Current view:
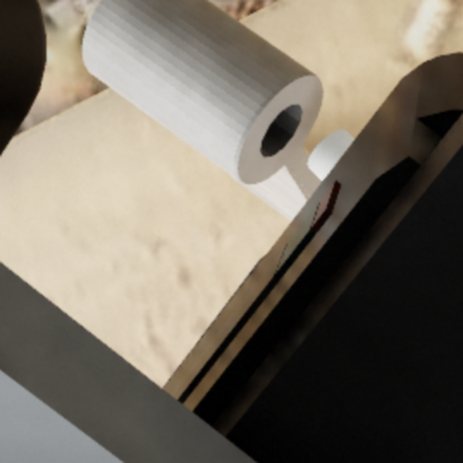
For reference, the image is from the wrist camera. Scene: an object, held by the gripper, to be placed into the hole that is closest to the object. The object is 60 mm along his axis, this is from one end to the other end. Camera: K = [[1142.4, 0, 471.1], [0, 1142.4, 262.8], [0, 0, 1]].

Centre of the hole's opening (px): [281, 130]
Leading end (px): [327, 149]
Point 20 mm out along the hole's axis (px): [387, 205]
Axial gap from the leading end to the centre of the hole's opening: 5.7 mm
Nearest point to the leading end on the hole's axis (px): [311, 151]
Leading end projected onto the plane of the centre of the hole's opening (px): [298, 128]
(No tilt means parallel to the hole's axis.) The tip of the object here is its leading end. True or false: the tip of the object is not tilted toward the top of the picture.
False
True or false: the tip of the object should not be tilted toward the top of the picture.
True
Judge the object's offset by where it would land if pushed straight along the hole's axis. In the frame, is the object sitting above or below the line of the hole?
Above
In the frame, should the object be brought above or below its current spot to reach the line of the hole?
Below
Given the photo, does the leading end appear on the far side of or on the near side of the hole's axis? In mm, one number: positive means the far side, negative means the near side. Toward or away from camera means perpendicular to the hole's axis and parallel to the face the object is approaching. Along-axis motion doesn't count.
4.7
